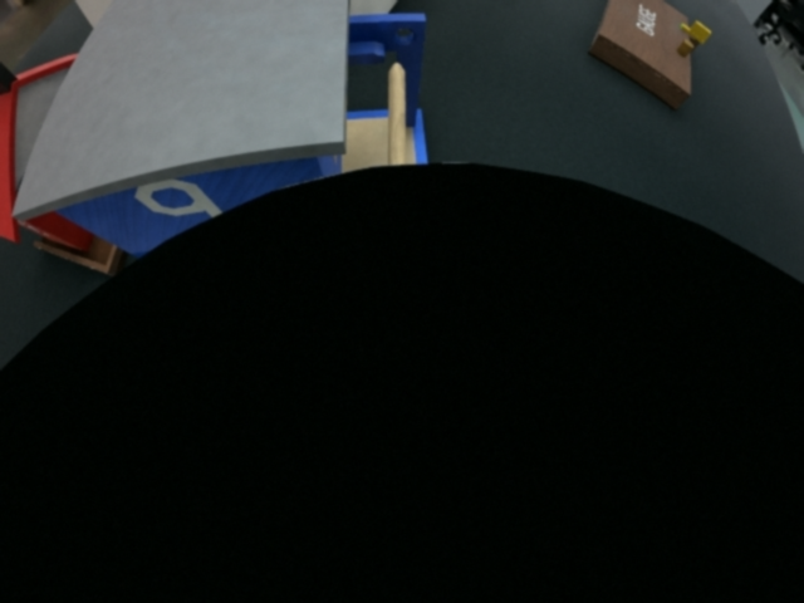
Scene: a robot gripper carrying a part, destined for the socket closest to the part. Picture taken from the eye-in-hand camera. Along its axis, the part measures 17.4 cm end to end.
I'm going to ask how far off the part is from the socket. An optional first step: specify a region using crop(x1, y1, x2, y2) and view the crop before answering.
crop(330, 0, 460, 130)
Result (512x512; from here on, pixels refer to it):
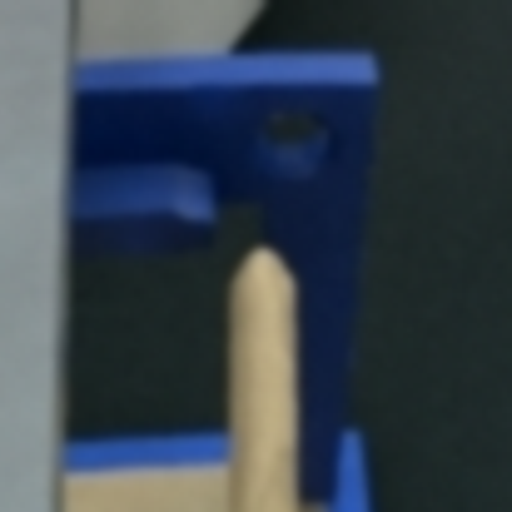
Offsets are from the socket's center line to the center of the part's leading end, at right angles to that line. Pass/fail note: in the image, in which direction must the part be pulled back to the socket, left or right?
Right
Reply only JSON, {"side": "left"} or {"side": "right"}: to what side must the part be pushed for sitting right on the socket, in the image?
{"side": "right"}
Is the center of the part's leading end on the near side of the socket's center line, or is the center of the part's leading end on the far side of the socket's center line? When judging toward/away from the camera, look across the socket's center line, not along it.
far side
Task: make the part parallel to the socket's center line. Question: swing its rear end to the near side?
yes
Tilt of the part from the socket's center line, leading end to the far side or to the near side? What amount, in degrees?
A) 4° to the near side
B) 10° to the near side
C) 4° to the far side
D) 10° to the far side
B
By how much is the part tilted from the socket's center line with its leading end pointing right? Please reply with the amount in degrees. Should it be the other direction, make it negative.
+4
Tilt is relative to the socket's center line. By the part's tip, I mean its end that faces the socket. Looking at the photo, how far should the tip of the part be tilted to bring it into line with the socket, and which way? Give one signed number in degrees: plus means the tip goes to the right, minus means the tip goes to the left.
-4°
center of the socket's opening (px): [293, 145]
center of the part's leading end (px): [262, 256]
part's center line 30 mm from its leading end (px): [262, 446]
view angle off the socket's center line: 38°
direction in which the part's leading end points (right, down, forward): [0.00, -1.00, 0.00]
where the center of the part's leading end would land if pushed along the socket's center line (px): [253, 156]
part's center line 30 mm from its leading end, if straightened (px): [277, 420]
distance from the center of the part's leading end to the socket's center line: 5.8 mm
